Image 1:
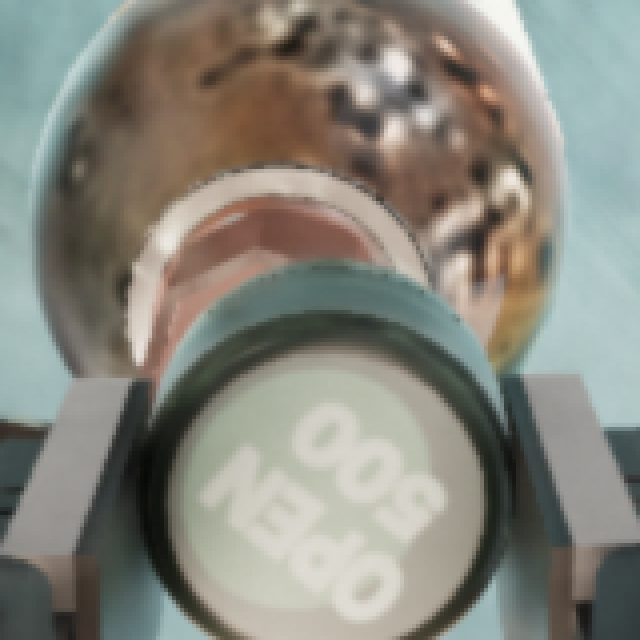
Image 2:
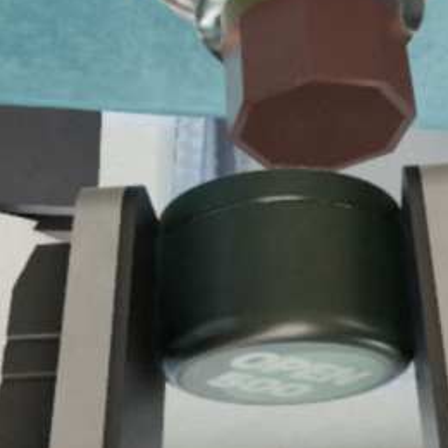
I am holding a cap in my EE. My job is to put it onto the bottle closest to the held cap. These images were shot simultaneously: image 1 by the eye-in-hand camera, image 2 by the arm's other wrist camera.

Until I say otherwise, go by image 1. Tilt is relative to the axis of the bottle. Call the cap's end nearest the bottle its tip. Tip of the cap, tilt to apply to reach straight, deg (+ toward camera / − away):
2°

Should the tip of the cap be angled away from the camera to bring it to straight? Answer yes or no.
no

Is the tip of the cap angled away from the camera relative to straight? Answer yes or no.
yes

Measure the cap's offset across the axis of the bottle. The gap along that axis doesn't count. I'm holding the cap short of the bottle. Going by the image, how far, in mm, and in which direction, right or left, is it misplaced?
6.0 mm, right
